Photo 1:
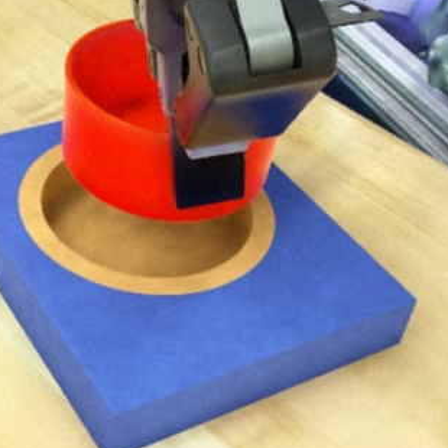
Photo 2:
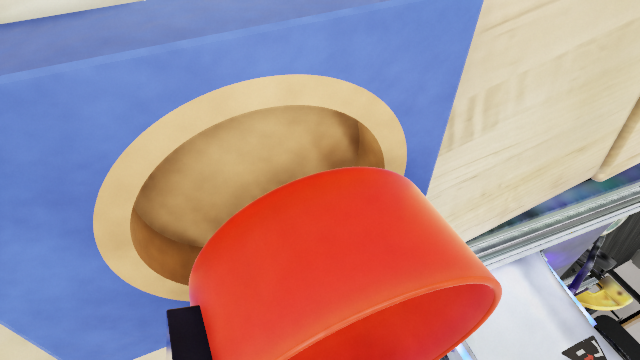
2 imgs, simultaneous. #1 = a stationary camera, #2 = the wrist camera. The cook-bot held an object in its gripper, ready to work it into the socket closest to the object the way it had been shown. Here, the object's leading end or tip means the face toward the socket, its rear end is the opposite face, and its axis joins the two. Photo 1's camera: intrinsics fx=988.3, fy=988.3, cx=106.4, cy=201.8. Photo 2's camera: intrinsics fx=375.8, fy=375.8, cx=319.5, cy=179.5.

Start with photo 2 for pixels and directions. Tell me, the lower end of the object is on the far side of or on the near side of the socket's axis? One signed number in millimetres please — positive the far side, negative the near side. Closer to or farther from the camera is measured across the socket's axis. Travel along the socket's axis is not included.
11.3

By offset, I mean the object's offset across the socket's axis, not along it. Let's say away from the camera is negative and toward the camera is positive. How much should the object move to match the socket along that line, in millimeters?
+11.3 mm

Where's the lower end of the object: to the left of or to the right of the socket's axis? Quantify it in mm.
right, 6.4 mm

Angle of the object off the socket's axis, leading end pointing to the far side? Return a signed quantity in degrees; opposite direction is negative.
-0.5
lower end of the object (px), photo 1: (163, 159)
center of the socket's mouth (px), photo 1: (147, 204)
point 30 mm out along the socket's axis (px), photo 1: (158, 132)
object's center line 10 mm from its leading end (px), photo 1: (167, 136)
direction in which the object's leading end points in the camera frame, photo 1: [-0.10, 0.77, 0.63]
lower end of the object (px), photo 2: (312, 252)
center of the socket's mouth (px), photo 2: (271, 213)
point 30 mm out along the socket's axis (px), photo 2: (309, 306)
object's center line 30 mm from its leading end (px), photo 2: (357, 350)
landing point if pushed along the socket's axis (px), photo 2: (300, 225)
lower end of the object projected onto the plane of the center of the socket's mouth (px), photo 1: (160, 183)
